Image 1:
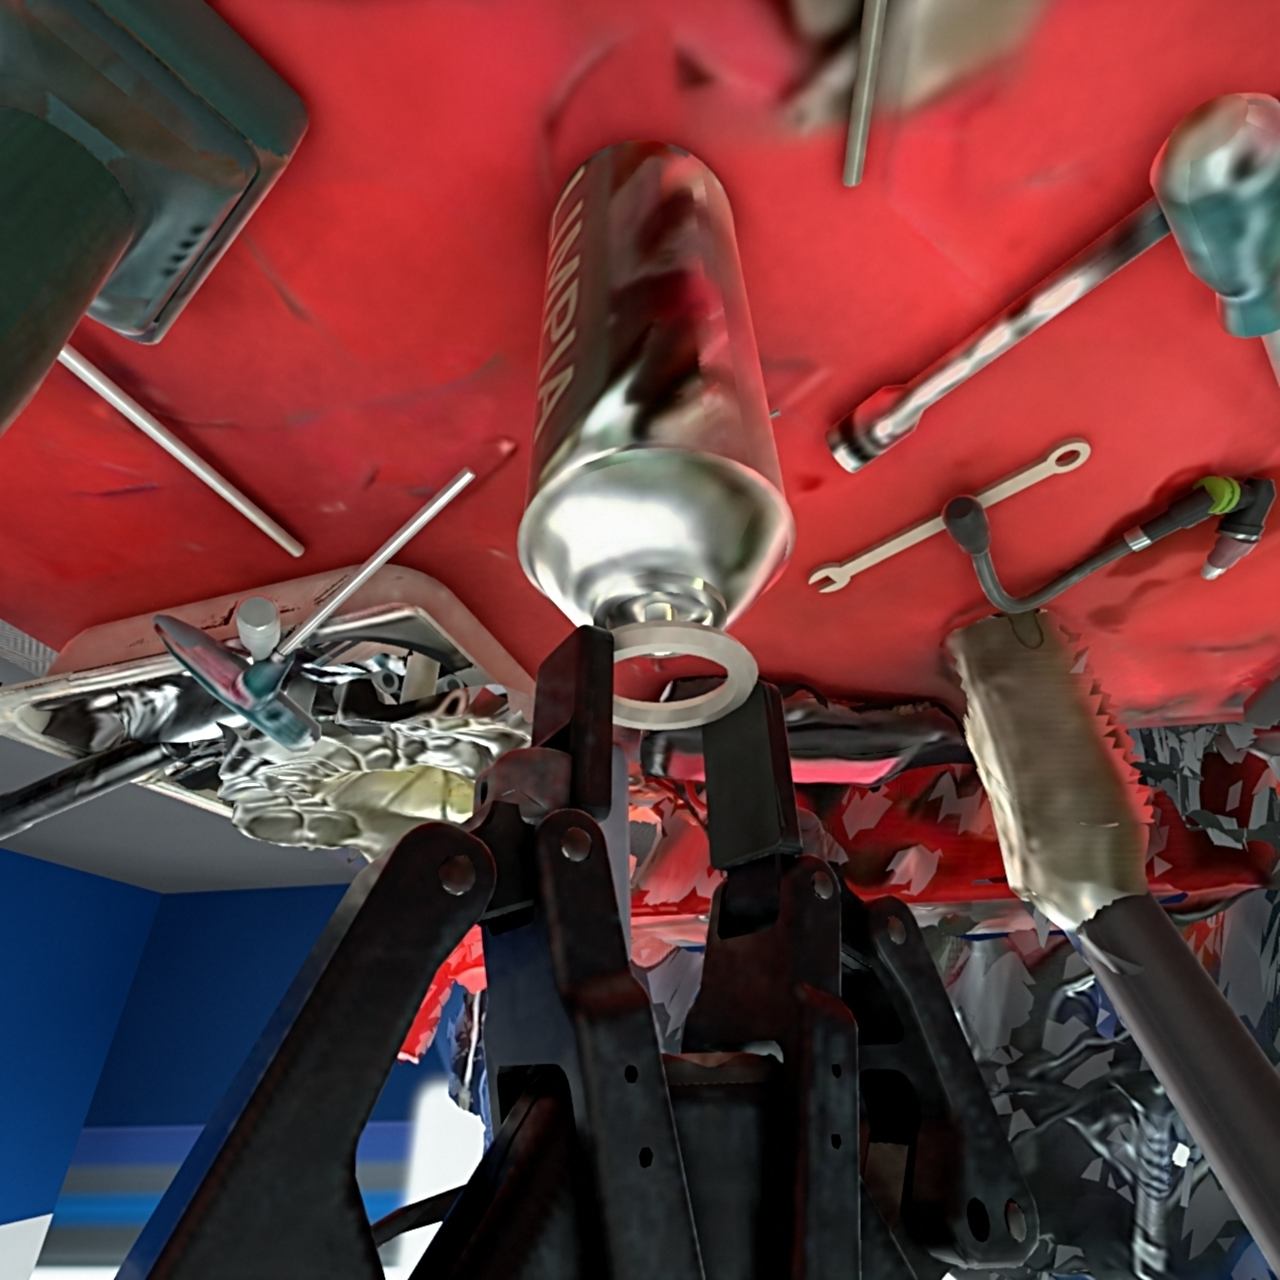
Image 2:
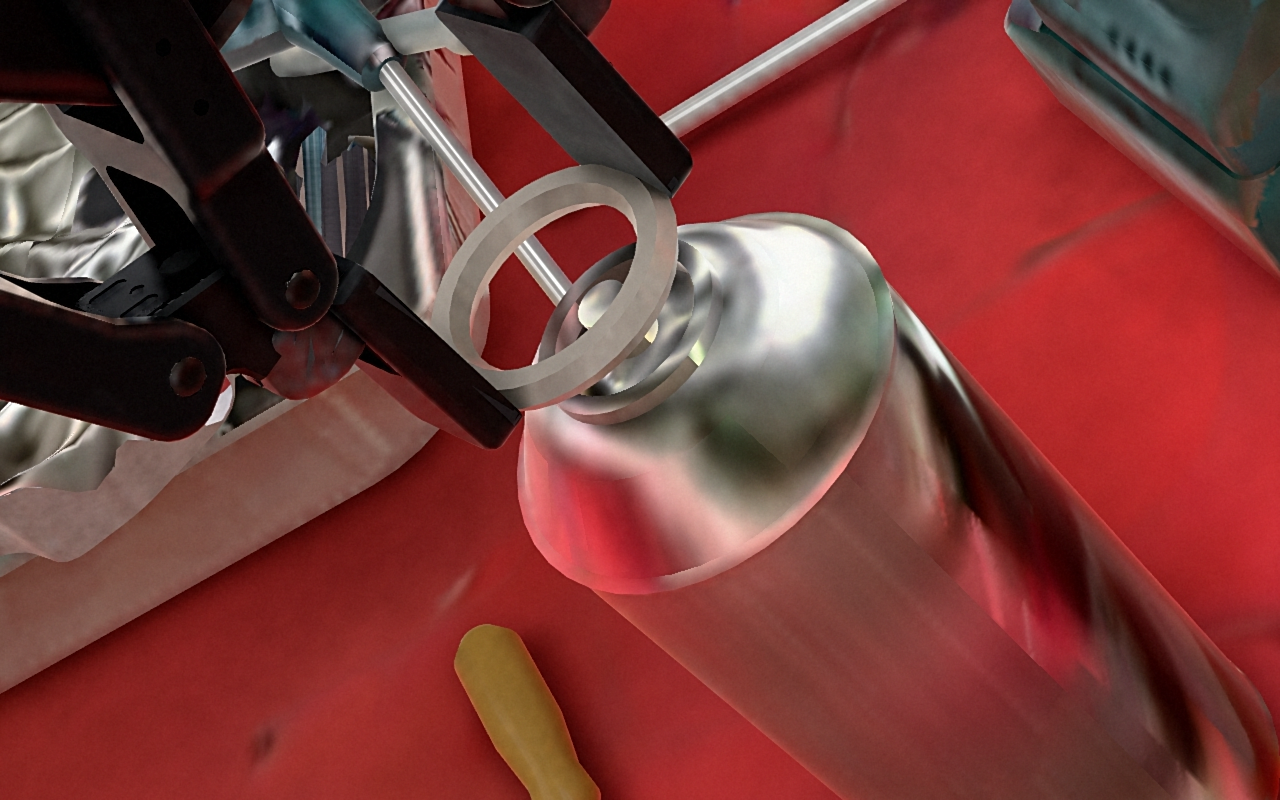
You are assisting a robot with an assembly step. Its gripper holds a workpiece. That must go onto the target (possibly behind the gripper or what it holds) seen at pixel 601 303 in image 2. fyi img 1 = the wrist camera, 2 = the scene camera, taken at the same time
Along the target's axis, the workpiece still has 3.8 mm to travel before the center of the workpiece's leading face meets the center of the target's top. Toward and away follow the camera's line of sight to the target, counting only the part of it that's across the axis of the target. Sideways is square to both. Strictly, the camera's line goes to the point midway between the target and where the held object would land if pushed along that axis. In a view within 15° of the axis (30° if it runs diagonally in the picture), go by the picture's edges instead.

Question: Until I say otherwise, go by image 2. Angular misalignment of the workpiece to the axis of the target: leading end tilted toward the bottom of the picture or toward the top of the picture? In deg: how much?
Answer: Down, 1°
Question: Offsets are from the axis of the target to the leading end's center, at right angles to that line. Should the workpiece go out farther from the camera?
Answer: No
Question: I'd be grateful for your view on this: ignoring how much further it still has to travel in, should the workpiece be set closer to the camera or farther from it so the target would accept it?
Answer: closer
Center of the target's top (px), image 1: [660, 645]
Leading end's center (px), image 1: [662, 669]
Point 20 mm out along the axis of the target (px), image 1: [664, 729]
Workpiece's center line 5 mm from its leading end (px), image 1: [663, 689]
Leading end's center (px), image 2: [563, 297]
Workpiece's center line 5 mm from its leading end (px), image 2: [543, 277]
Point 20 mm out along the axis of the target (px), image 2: [519, 224]
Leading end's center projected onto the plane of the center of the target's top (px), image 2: [578, 311]
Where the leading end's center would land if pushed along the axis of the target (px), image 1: [661, 654]
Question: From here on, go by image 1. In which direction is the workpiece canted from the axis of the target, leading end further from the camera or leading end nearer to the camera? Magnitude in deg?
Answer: Further, 1°
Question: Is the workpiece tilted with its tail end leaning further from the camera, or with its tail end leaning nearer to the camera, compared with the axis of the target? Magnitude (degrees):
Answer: Nearer, 1°
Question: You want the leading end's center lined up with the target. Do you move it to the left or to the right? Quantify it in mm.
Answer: Left, 0.1 mm
